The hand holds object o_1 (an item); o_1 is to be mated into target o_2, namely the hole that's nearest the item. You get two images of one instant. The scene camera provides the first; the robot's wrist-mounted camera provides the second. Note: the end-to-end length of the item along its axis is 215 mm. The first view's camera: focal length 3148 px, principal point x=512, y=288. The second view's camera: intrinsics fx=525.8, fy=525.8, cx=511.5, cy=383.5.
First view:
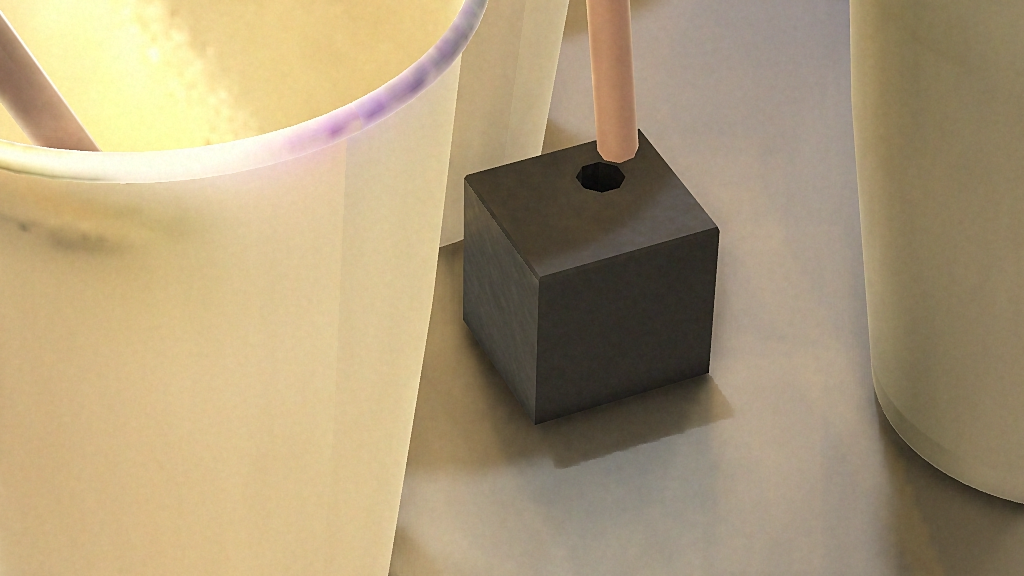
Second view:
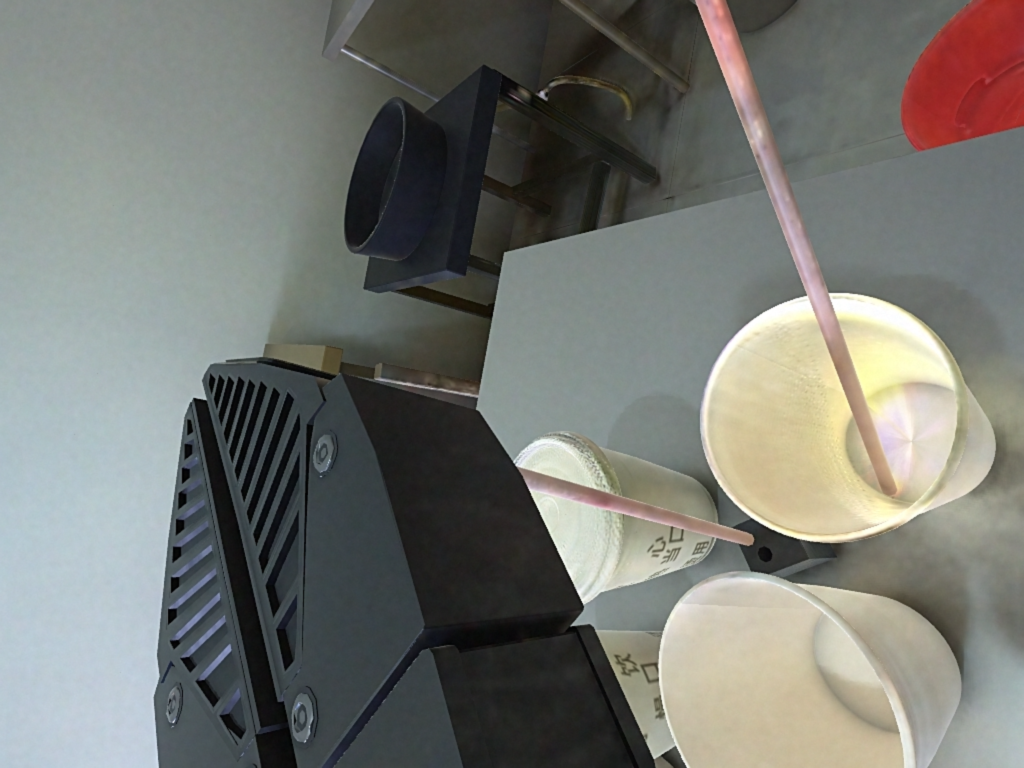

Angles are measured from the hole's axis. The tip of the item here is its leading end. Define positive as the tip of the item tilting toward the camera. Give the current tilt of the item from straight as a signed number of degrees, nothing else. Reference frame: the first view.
-8
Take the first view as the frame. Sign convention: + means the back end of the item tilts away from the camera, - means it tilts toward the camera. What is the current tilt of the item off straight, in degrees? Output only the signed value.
-8
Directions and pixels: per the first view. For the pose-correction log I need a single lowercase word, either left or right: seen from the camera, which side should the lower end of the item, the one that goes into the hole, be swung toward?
left
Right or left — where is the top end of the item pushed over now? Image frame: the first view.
It is pushed over to the left.
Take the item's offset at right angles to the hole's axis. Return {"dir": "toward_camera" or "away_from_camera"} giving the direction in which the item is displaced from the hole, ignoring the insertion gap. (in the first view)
{"dir": "toward_camera"}
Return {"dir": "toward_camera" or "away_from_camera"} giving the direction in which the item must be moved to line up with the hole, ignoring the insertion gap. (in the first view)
{"dir": "away_from_camera"}
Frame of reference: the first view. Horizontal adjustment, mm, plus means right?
-2.3 mm
